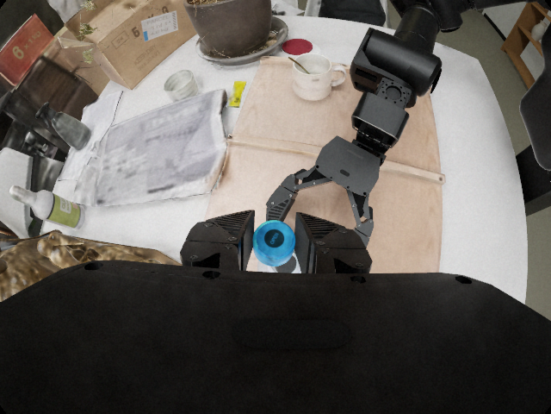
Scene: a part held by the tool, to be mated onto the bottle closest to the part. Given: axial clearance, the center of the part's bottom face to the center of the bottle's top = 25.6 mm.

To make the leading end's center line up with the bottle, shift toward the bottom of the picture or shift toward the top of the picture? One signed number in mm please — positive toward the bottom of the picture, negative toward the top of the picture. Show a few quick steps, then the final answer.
Leading end at [273, 247], bottle at [284, 262]
Gap along the axis ≈ 25.6 mm
Pushed straight on, it lands at [276, 251]
Its miss has a component of 11.6 px toward the top of the picture
Scale that way ≈ 1.15 px/mm
Offset = 11.6 / 1.15 = 10.1 mm
So: 10.1
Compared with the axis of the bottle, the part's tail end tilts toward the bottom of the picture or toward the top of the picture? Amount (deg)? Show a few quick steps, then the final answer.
Leading end at [273, 247]
10 mm back along its center line: [273, 242]
If it were straight, that would be at [272, 245]
The difference has a component of 3.3 px toward the top of the picture
At about 1.37 px/mm, that's 3.3 / 1.37 = 2.4 mm
Its tail end leans asin(2.4 / 10) = 14° that way, so its leading end points toward the bottom of the picture
So: up, 14°
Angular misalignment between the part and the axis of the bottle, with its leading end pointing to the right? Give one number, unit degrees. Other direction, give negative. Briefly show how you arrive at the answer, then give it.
Leading end at [273, 247]
10 mm back along its center line: [273, 242]
If it were straight, that would be at [272, 245]
The difference has a component of 1.9 px to the right
At about 1.38 px/mm, that's 1.9 / 1.38 = 1.4 mm
Its tail end leans asin(1.4 / 10) = 8° that way, so its leading end points to the left
So: -8
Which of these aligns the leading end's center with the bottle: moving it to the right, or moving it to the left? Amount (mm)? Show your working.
Leading end at [273, 247], bottle at [284, 262]
Gap along the axis ≈ 25.6 mm
Pushed straight on, it lands at [276, 251]
Its miss has a component of 7.4 px to the left
Scale that way ≈ 1.15 px/mm
Offset = 7.4 / 1.15 = 6.4 mm
So: right, 6.4 mm
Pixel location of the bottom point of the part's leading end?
[273, 266]
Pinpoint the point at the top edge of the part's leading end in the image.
[273, 229]
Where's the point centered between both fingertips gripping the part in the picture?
[274, 229]
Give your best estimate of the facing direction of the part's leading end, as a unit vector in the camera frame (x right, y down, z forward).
[-0.04, 0.52, 0.85]
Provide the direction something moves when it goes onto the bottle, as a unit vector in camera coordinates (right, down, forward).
[0.10, 0.29, 0.95]
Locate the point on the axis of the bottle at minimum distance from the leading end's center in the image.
[281, 260]
